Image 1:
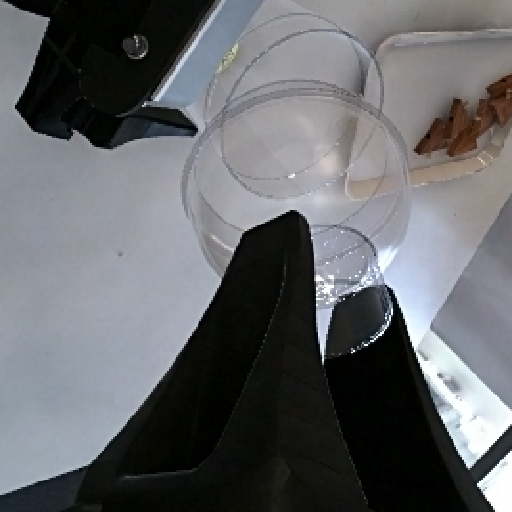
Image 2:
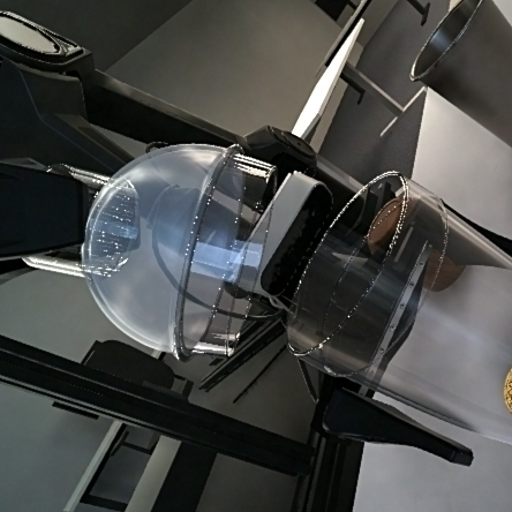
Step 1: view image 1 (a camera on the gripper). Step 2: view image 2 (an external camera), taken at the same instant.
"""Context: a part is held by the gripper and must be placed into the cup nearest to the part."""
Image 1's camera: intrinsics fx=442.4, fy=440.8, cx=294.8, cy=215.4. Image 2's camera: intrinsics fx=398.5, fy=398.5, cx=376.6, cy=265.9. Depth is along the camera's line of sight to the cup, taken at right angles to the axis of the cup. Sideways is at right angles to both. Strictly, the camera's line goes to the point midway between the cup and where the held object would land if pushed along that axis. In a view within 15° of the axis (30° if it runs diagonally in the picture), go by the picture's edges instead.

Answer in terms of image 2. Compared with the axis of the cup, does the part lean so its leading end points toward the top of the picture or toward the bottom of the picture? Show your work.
Leading end at (254, 262)
50 mm back along its center line: (122, 231)
If it were straight, that would be at (129, 194)
The difference has a component of 38.7 px toward the bottom of the picture
At about 2.72 px/mm, that's 38.7 / 2.72 = 14.2 mm
Its back end leans asin(14.2 / 50) = 16° that way, so its leading end points toward the top of the picture
Final answer: up
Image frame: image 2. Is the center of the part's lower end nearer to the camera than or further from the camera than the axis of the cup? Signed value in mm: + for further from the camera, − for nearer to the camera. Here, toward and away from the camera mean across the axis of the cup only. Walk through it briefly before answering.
Image 2: leading end at (254, 262), cup at (339, 258)
Image 1: leading end at (293, 170), cup at (307, 123)
Let g be the gap along the axis, d the offset away from image 2's camera, and s the offset downward in image 2
s ≈ 18.5 mm
In image 2 it looks 29.0 mm out along the axis: 0.95 g + 0.3 d - 0.02 s = 29.0
In image 1 it looks 8.2 mm out along the axis: 0.65 g - 0.76 d - 0.05 s = 8.2
Solving: g = 27.3 mm, d = 11.4 mm
Final answer: +11.4
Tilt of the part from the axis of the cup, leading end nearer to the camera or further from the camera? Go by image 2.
nearer
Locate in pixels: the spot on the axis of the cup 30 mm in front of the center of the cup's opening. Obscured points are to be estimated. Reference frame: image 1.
(342, 155)
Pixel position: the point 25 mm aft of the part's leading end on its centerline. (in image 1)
(301, 210)
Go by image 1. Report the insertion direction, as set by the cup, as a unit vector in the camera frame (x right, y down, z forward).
[-0.46, -0.59, 0.67]
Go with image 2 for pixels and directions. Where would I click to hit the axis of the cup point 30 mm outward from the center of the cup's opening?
(275, 220)
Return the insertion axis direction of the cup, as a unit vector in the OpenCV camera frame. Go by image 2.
[0.79, 0.48, 0.39]
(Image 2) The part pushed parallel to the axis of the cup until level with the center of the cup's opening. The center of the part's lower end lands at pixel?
(311, 292)
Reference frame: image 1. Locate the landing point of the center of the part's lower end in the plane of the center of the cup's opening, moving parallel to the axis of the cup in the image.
(265, 138)
